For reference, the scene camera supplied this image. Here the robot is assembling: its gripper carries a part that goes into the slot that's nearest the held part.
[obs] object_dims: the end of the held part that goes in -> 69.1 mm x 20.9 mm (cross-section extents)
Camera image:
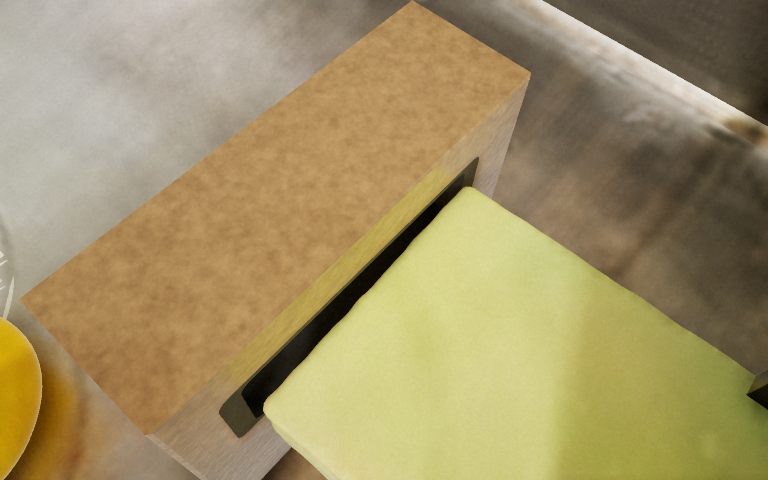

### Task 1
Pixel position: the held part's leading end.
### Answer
(370, 299)

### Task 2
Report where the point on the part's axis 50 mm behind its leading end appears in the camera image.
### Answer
(558, 445)

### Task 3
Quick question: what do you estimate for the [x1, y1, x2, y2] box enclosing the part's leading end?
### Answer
[256, 179, 465, 427]

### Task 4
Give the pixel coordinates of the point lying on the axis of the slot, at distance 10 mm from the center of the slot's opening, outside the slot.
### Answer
(397, 319)

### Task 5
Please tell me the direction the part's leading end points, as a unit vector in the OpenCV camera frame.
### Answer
[-0.77, -0.57, 0.29]

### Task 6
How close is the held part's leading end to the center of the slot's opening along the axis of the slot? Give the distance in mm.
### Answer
2 mm

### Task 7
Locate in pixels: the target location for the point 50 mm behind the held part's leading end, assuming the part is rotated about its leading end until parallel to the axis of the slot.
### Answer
(554, 451)

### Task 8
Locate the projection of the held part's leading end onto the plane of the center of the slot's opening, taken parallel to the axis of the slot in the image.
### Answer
(364, 294)

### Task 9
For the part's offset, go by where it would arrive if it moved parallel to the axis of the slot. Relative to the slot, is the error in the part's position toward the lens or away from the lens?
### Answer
Away from the lens

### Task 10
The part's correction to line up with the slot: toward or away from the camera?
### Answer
Toward

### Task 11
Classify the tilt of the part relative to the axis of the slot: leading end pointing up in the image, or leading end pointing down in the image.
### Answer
down

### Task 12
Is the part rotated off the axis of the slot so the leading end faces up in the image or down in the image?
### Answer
down

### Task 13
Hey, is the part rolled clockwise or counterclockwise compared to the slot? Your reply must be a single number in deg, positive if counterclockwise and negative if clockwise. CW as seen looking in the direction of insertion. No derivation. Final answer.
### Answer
1

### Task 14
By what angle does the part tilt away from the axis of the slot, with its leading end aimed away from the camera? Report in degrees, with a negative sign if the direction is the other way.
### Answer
-1
